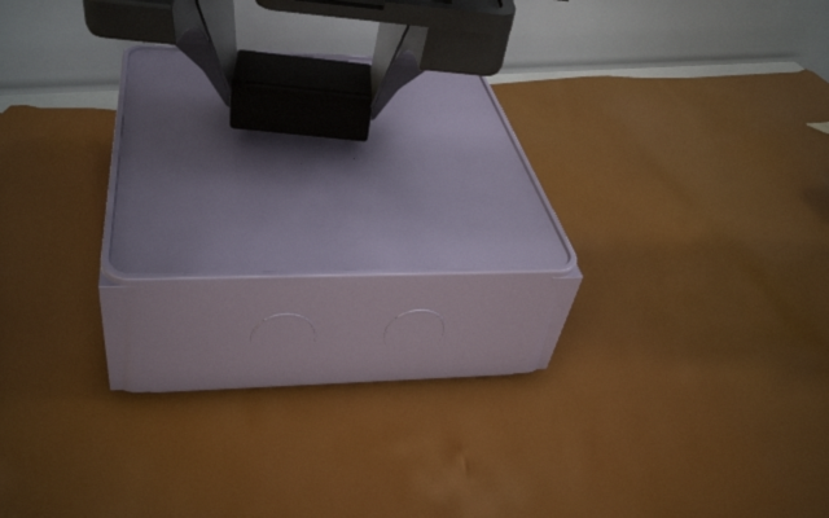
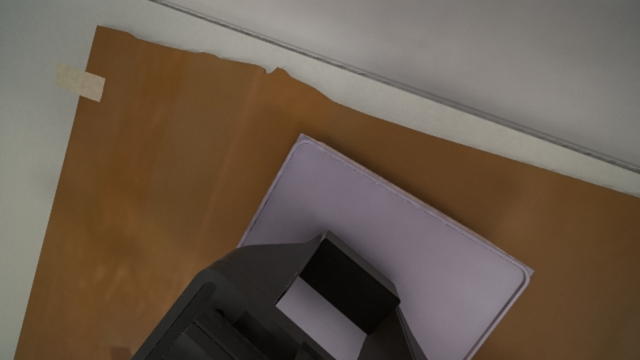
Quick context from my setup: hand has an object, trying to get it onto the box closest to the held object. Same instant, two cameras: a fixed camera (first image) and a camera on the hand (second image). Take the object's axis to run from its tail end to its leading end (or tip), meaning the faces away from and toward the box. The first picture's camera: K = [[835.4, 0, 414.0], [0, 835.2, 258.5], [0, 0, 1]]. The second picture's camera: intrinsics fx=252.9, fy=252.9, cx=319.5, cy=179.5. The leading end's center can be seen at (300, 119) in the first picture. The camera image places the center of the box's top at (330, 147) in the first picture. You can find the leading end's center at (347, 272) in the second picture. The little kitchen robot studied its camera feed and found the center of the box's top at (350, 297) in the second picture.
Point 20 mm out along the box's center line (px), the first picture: (336, 101)
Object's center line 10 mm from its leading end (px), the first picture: (302, 95)
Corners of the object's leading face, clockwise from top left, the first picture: (236, 94), (366, 108), (367, 144), (228, 130)
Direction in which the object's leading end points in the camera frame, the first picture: [-0.15, 0.76, 0.63]
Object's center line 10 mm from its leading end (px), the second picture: (347, 279)
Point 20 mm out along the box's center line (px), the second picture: (349, 317)
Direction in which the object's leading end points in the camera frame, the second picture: [0.12, -0.06, 0.99]
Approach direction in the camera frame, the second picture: [0.13, -0.08, 0.99]
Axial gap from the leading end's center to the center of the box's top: 3 mm
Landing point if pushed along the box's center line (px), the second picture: (347, 269)
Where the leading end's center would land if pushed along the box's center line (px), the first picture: (300, 126)
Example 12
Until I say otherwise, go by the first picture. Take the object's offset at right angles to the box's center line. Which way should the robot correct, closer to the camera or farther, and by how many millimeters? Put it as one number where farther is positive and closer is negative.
-12 mm
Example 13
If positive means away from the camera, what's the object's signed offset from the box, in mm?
+12 mm
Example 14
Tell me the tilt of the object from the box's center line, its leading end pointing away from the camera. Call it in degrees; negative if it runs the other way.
-1
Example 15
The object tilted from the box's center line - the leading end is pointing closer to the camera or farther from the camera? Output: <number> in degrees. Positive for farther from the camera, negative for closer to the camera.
-1
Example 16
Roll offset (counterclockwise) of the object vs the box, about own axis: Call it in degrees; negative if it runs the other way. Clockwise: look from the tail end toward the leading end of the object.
-8
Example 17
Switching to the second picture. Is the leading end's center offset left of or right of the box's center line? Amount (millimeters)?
2 mm left
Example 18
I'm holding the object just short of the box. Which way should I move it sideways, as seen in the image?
Right.
